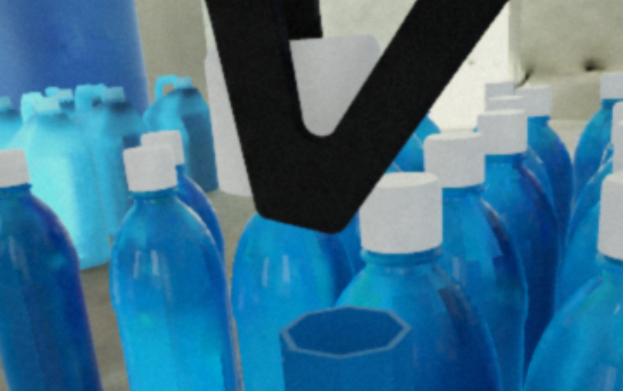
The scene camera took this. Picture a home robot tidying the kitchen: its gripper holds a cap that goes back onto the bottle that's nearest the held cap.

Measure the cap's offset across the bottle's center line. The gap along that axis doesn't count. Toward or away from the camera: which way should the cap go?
Toward the camera

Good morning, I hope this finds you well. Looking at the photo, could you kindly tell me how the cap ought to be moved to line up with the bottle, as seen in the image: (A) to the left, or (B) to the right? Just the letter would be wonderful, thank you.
B

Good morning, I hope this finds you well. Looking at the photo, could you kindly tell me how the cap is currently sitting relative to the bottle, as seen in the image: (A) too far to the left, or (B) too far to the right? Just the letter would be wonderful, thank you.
A

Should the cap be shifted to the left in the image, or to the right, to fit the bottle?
It should be shifted to the right.
